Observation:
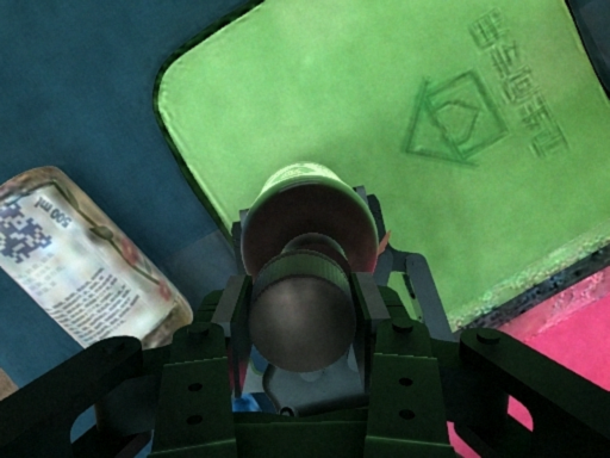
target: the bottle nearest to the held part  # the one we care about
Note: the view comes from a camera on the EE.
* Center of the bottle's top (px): [314, 281]
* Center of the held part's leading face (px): [301, 294]
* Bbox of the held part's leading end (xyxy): [252, 248, 349, 338]
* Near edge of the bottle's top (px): [311, 243]
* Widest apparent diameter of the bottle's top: 76 px
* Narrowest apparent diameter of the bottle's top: 72 px
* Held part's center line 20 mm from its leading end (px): [302, 322]
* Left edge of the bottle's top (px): [276, 284]
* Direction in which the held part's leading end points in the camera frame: [-0.01, -0.28, 0.96]
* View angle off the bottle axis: 17°
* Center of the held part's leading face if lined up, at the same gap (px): [316, 293]
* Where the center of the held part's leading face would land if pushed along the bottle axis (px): [300, 282]
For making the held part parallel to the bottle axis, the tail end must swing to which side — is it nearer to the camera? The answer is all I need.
Yes
